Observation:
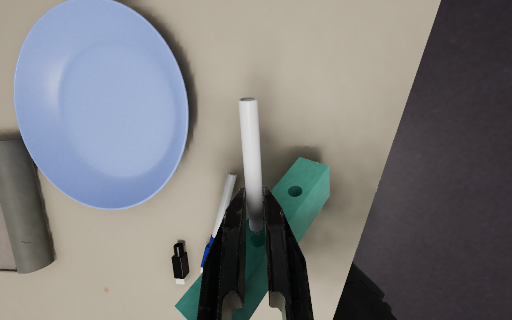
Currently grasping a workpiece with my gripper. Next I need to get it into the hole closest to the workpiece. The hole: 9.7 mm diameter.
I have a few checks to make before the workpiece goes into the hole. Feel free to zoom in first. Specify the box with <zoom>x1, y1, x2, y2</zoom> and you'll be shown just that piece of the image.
<zoom>220, 160, 320, 260</zoom>
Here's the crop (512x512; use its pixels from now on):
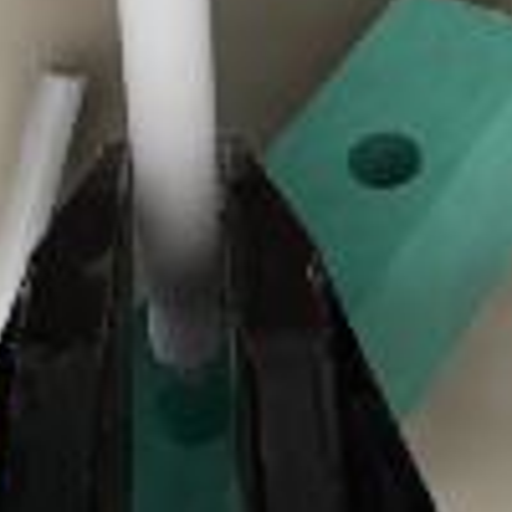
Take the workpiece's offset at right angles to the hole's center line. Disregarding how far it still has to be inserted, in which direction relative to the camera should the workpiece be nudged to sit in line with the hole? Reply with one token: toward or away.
toward
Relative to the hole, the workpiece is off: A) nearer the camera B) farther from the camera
B
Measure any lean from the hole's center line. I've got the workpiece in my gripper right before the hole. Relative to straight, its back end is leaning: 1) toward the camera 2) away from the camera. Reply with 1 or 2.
2
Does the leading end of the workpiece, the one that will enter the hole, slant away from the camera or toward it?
toward
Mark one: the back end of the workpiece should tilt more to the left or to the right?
left
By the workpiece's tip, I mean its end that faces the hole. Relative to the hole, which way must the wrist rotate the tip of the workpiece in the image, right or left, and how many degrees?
Right, 12.3 degrees
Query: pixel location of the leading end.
(189, 381)
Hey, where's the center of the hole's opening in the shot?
(195, 407)
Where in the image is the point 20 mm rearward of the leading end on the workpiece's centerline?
(180, 238)
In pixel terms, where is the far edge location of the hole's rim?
(182, 373)
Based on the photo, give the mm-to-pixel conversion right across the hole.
8.9
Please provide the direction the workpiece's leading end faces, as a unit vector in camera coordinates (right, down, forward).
[0.05, 0.89, 0.45]
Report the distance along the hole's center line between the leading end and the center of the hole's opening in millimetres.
2.0 mm
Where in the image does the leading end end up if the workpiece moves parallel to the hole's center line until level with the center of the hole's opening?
(193, 390)
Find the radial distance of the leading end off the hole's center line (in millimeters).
2.2
